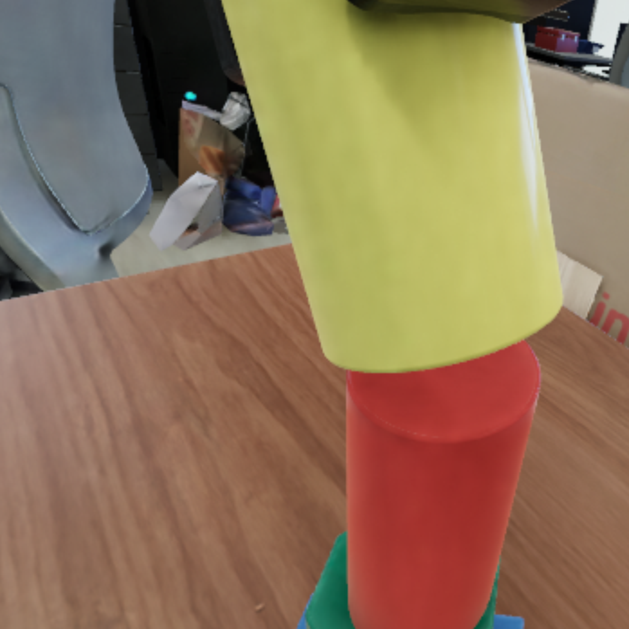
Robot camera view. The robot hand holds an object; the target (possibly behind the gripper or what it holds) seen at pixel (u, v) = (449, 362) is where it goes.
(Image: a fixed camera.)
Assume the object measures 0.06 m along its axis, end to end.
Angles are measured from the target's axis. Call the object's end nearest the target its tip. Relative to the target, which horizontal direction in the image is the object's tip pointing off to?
Right

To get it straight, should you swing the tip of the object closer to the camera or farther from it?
farther

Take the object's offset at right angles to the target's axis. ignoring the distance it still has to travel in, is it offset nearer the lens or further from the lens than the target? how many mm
nearer the lens, 8.2 mm

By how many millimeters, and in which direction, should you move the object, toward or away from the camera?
8.2 mm away from the camera
